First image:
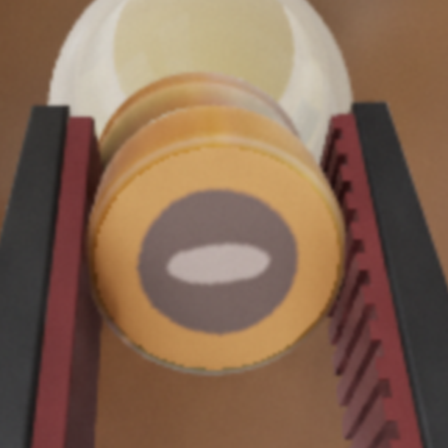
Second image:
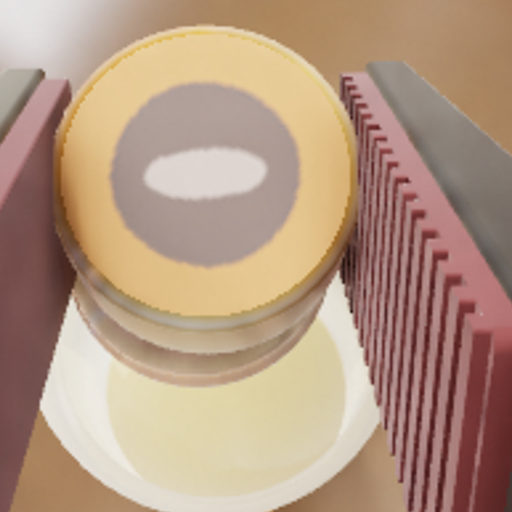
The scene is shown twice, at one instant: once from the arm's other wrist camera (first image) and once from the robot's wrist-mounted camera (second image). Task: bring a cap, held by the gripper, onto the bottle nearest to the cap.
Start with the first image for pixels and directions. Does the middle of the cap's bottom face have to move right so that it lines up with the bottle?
no
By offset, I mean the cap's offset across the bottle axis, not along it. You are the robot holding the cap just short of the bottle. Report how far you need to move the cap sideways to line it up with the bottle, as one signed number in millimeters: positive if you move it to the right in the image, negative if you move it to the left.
-1.9 mm
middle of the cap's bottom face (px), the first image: (214, 219)
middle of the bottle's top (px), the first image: (201, 189)
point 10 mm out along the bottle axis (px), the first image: (200, 213)
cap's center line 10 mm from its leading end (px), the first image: (217, 250)
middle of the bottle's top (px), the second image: (196, 244)
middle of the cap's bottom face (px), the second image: (207, 212)
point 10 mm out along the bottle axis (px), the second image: (192, 221)
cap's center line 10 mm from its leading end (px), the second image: (205, 184)
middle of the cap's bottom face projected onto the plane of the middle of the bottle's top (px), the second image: (211, 243)
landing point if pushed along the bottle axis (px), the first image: (213, 188)
